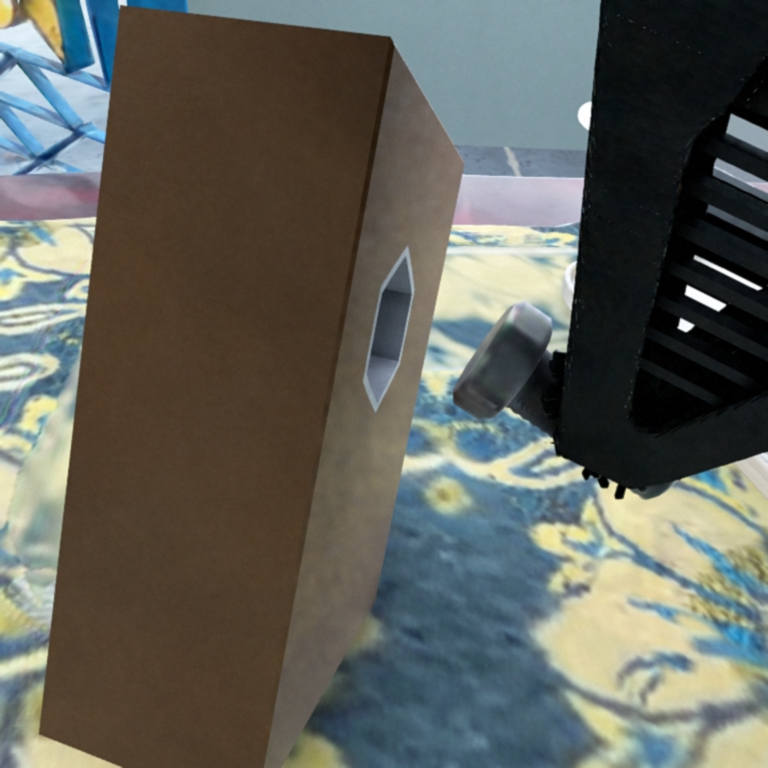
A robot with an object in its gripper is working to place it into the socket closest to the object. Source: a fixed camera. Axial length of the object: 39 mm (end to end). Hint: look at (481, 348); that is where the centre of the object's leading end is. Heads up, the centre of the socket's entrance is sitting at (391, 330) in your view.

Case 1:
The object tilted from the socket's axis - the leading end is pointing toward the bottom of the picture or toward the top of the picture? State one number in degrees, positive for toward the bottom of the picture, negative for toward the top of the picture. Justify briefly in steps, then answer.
Leading end at (481, 348)
10 mm back along its center line: (529, 380)
If it were straight, that would be at (539, 361)
The difference has a component of 21.4 px toward the bottom of the picture
At about 5.81 px/mm, that's 21.4 / 5.81 = 3.7 mm
Its rear end leans asin(3.7 / 10) = 22° that way, so its leading end points toward the top of the picture
Answer: -22

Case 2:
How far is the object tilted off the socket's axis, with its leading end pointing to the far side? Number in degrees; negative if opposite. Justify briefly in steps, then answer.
If it were straight, the object would be seen about 86° from end-on
It's seen about 94° from end-on
Its rear end leans 94 - 86 = 8° to the far side, so its leading end points to the near side
Answer: -8
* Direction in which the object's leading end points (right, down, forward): [-0.83, -0.56, 0.02]
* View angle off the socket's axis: 78°
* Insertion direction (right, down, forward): [-0.95, -0.22, 0.21]
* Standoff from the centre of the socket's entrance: 16.8 mm
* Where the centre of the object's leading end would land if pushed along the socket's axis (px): (389, 328)
